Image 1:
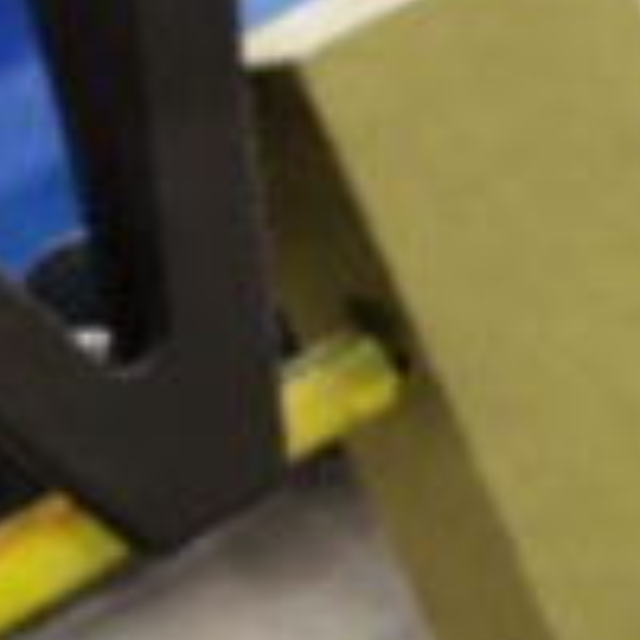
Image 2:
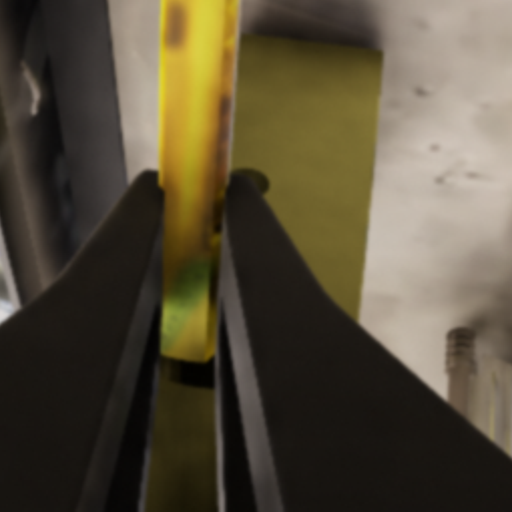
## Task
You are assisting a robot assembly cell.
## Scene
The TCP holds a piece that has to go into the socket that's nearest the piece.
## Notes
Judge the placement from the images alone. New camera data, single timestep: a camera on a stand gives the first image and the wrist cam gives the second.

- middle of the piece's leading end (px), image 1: [376, 361]
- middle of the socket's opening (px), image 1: [379, 335]
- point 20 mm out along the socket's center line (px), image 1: [192, 447]
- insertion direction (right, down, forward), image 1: [0.84, -0.48, 0.26]
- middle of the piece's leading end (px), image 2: [187, 345]
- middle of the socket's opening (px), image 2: [199, 364]
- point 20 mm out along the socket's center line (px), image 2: [203, 261]
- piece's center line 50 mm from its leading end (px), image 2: [199, 31]
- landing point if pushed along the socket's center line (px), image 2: [187, 354]
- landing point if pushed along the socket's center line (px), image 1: [394, 350]

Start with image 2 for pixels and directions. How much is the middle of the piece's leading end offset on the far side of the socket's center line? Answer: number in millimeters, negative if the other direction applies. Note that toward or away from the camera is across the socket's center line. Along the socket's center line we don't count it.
2

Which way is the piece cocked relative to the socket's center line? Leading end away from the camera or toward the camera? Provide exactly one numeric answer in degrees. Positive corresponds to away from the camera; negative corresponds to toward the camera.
1.2

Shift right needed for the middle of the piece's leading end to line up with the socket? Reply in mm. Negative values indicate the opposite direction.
2

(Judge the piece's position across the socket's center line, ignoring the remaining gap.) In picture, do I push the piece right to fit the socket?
Yes
